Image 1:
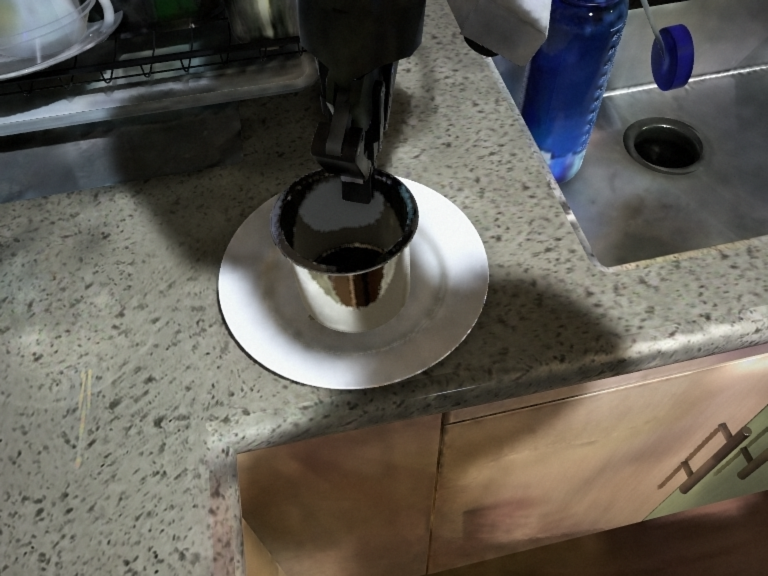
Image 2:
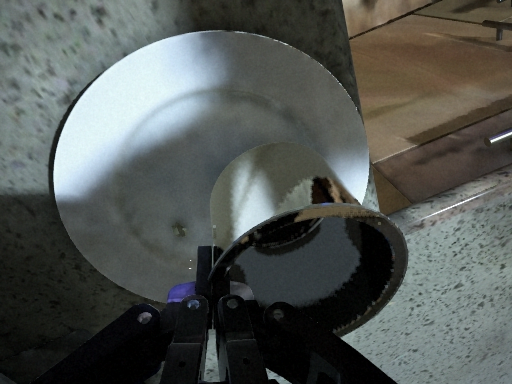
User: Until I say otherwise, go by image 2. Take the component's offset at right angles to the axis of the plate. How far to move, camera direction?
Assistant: 2 mm away from the camera.

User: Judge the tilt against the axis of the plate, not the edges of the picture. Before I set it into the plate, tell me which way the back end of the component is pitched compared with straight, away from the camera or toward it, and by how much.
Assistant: Away from the camera by 1.6°

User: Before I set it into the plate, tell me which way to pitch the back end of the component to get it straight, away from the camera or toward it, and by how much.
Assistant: Toward the camera by 1.6°

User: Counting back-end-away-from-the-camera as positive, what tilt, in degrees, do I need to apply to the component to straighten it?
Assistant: -1.6 degrees

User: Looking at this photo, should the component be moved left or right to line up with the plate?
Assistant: It should be moved left.

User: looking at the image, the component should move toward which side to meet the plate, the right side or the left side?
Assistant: the left side
